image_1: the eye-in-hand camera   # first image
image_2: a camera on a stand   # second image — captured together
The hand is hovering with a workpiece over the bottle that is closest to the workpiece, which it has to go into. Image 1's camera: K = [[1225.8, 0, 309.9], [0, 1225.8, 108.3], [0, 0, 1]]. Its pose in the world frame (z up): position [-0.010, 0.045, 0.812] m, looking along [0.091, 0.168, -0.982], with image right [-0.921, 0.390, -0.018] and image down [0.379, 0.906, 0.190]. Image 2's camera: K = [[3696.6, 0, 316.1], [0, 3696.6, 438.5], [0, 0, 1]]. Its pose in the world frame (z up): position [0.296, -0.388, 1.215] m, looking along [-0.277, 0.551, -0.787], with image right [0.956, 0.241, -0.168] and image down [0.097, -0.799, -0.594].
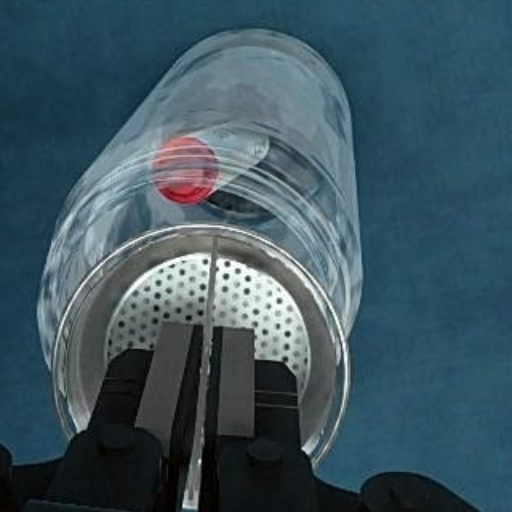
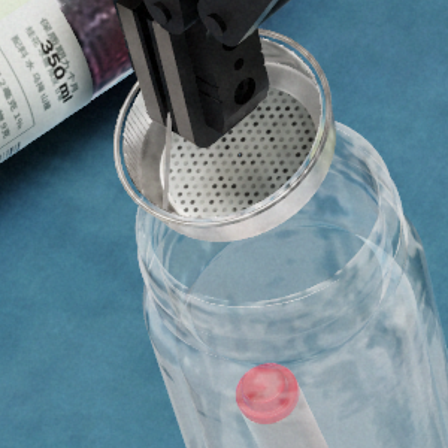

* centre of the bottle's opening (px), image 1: (190, 321)
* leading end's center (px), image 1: (207, 358)
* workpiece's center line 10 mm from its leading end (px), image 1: (201, 368)
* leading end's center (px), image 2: (240, 156)
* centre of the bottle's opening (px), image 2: (262, 207)
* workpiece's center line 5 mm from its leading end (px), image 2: (233, 144)
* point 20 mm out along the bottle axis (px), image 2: (246, 149)
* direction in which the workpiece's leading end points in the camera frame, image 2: [0.30, 0.43, 0.85]
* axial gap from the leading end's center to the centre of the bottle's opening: 14 mm
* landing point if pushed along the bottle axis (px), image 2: (251, 195)
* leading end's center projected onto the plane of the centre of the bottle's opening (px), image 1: (214, 330)
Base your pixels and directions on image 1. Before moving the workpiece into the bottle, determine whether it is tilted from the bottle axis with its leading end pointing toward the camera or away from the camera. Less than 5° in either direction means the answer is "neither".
away
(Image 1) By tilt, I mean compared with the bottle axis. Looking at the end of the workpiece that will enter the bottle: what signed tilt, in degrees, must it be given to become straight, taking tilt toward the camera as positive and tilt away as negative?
12°
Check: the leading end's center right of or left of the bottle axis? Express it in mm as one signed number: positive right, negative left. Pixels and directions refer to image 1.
5
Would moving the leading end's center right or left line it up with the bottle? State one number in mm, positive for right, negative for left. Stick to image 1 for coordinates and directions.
-5
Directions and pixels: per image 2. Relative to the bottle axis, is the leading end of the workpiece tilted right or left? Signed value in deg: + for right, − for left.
10
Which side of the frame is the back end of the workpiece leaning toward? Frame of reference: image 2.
Left
